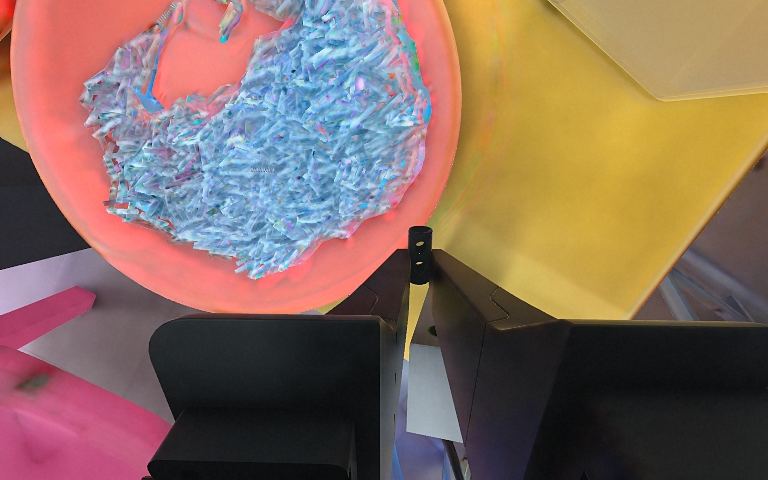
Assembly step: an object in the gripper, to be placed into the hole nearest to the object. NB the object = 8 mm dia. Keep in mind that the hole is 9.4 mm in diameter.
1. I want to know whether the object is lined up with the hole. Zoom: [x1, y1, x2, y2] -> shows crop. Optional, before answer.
[340, 240, 520, 420]
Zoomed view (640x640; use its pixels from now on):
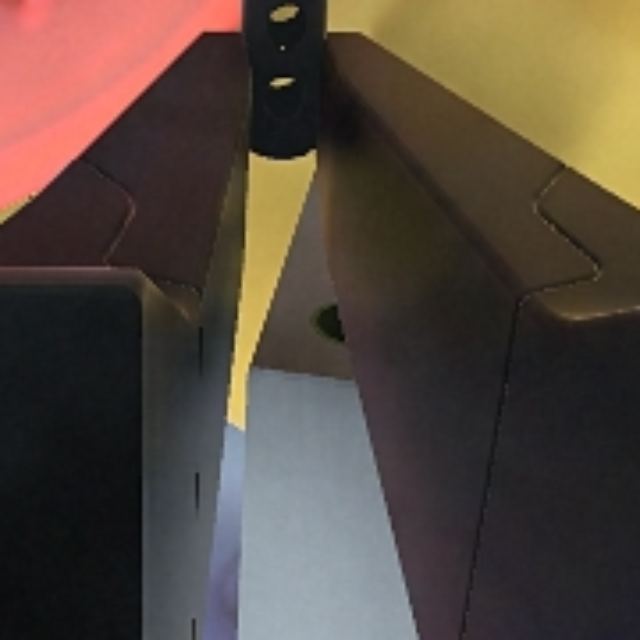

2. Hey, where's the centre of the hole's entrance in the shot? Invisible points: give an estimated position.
(362, 324)

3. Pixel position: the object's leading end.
(278, 143)

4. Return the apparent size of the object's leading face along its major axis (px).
82 px

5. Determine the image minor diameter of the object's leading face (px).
38 px

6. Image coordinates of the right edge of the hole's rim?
(409, 328)

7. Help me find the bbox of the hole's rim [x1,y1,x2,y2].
[317, 303, 408, 346]

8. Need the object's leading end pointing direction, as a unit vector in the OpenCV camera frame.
[0.00, 0.93, 0.36]

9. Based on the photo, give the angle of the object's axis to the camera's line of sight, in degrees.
62°

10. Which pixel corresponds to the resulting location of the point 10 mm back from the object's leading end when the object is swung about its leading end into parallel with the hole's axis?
(282, 42)

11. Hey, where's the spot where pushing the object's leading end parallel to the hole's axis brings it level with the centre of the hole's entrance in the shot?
(270, 336)

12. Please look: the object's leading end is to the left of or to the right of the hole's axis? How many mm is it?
left, 9 mm

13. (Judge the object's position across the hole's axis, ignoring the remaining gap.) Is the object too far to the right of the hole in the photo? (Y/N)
N

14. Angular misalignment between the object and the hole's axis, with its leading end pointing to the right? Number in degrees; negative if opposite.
-1

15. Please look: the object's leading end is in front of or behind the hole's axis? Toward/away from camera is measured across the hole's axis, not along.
in front

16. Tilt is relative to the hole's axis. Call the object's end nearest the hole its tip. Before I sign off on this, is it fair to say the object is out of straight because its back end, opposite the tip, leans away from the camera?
No
